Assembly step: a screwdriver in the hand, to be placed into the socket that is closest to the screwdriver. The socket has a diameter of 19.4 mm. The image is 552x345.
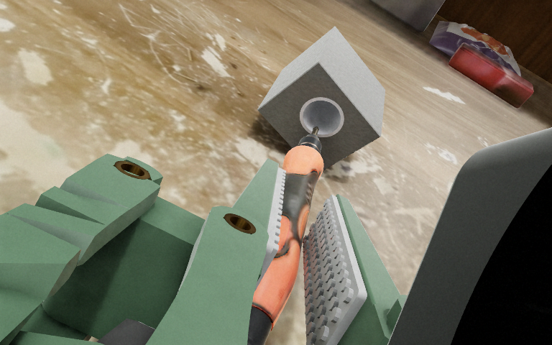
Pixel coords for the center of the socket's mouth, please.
[321, 117]
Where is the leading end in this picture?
[316, 126]
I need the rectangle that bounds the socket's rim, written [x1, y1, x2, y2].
[302, 100, 340, 134]
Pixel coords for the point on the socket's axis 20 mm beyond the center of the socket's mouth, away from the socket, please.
[314, 137]
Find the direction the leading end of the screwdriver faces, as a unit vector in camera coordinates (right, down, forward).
[0.25, -0.58, 0.78]
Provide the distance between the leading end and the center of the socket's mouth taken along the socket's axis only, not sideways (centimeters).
0.29
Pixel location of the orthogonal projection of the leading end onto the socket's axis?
[320, 120]
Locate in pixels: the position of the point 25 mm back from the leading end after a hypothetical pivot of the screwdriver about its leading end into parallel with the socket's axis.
[307, 152]
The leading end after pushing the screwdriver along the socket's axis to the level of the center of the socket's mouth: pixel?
[317, 124]
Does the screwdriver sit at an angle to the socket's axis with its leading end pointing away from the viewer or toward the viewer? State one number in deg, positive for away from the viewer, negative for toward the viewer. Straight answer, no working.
-1
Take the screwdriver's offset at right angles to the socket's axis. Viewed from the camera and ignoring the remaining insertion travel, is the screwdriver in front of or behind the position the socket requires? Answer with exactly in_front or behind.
behind
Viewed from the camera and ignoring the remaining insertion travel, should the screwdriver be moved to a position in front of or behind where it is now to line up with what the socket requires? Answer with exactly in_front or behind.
in_front
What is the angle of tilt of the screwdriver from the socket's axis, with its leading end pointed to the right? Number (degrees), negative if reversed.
0
